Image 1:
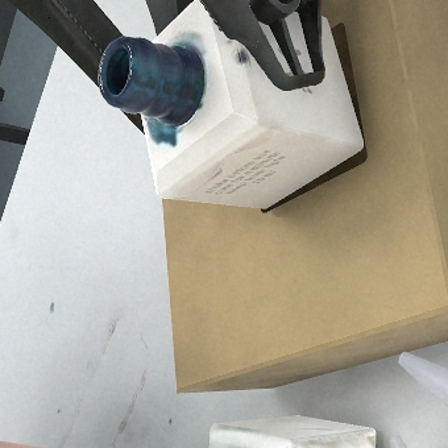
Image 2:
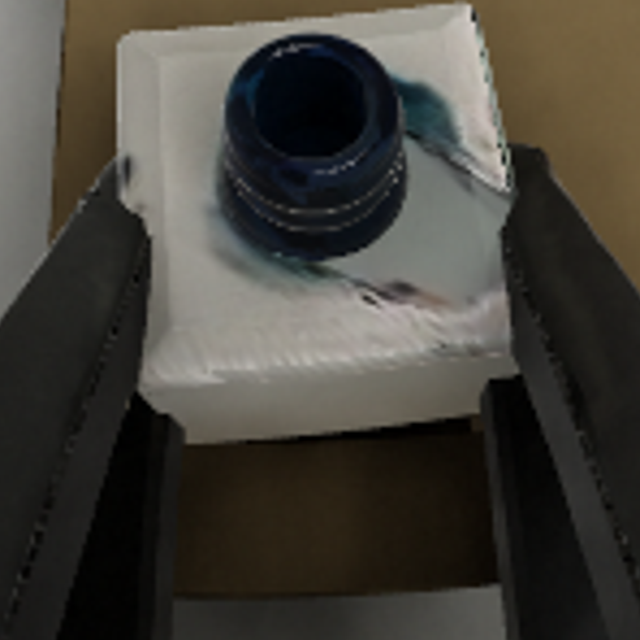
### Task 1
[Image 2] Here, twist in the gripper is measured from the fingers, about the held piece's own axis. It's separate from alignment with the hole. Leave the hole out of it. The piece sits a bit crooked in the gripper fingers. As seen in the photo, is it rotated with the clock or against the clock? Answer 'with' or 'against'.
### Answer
against
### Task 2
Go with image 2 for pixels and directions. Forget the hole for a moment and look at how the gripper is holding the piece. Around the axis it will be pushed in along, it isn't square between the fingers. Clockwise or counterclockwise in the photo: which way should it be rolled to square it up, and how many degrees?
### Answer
clockwise, 6 degrees
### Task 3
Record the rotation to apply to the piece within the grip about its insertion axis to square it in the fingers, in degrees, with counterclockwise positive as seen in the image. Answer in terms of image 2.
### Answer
-6°
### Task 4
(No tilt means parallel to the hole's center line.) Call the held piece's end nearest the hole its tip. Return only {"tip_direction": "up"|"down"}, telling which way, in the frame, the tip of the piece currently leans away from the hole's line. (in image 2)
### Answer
{"tip_direction": "down"}
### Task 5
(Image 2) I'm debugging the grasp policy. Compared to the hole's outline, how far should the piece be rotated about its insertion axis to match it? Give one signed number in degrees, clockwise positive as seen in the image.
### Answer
4°
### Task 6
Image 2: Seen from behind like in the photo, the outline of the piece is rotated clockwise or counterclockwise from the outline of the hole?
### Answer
counterclockwise
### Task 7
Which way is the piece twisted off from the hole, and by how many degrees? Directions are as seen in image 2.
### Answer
Counterclockwise, 4°
